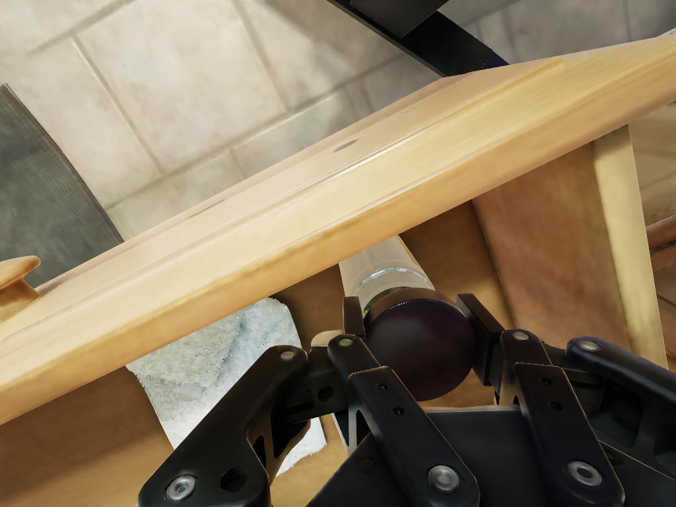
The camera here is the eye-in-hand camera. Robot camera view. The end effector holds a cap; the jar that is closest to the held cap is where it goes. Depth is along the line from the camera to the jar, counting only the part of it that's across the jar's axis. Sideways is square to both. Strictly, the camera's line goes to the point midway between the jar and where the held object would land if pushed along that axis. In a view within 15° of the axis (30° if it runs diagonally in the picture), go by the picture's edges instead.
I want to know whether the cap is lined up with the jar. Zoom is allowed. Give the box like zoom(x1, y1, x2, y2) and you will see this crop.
zoom(320, 250, 500, 430)
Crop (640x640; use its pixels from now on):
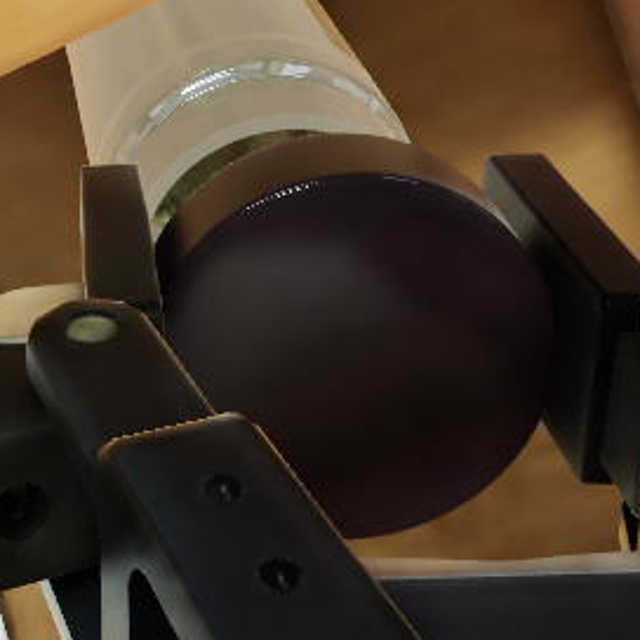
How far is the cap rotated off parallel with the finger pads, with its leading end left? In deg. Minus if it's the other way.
0.1
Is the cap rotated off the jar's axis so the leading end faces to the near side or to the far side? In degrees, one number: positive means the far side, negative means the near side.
6.2
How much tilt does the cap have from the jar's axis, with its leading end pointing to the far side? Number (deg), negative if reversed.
6.2
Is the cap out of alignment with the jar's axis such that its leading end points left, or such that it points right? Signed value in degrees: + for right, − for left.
1.0
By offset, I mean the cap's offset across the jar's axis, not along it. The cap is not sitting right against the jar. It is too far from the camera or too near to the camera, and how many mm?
Too far from the camera, by 2.1 mm.
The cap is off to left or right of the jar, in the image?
Right
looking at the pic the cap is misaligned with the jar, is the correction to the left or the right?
to the left
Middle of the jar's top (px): [281, 256]
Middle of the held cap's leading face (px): [329, 311]
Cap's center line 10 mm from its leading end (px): [348, 357]
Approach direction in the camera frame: [-0.07, -0.37, 0.93]
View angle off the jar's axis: 34.3 degrees
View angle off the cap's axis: 30.9 degrees
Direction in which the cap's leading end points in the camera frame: [-0.01, -0.28, 0.96]
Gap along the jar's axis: 10.6 mm
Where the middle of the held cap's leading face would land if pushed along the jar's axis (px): [308, 261]
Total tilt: 6.2 degrees
